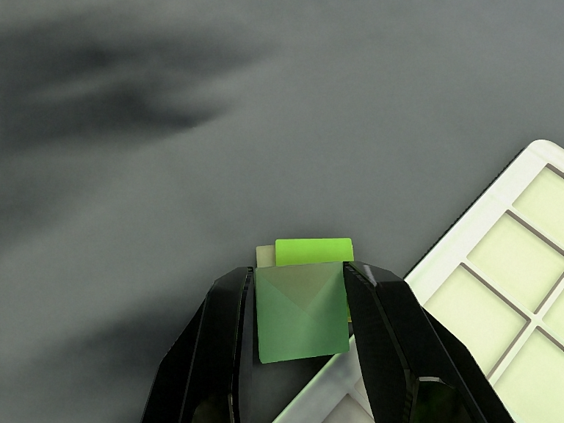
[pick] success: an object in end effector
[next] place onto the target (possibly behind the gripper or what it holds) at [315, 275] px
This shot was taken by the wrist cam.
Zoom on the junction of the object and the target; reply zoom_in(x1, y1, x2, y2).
zoom_in(140, 143, 420, 423)
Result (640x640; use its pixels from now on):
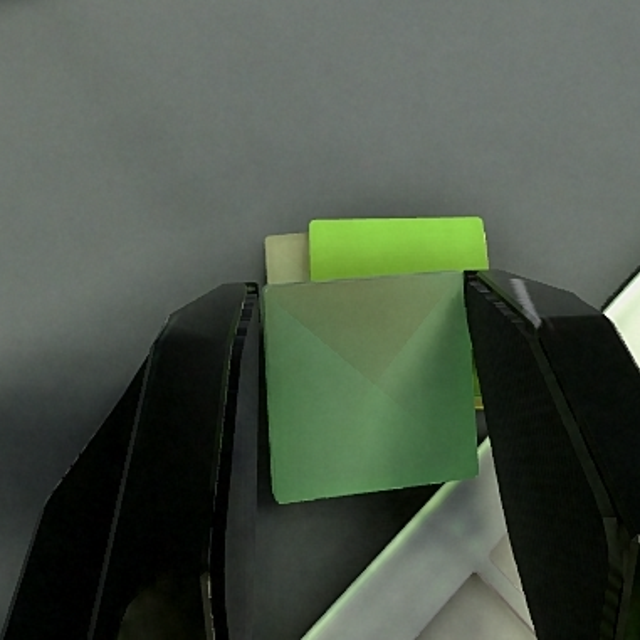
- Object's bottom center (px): (367, 379)
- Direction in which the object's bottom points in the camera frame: [-0.20, 0.05, 0.98]
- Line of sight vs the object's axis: 18°
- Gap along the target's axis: 0.88 cm
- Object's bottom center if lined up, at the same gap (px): (406, 286)
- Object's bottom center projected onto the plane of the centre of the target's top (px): (364, 390)

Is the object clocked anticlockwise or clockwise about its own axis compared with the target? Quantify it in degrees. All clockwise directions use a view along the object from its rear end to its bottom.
Anticlockwise, 4°

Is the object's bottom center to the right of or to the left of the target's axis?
Left

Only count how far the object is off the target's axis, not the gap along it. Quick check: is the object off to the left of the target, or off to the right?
It's off to the left.

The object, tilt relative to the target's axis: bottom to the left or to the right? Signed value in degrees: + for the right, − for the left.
-11

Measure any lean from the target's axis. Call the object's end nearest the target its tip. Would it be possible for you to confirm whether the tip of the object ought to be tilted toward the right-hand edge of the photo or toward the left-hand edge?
It ought to be tilted toward the right-hand edge.

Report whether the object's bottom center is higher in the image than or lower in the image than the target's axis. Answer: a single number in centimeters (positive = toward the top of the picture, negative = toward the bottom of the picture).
-1.25

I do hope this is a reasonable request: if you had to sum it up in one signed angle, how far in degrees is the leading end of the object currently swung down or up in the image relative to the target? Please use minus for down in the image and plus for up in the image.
+21°

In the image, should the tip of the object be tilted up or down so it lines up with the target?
down

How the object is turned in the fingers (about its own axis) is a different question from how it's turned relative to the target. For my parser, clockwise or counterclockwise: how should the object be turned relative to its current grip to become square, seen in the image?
clockwise

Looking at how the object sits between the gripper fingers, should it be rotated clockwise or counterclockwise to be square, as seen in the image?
Clockwise
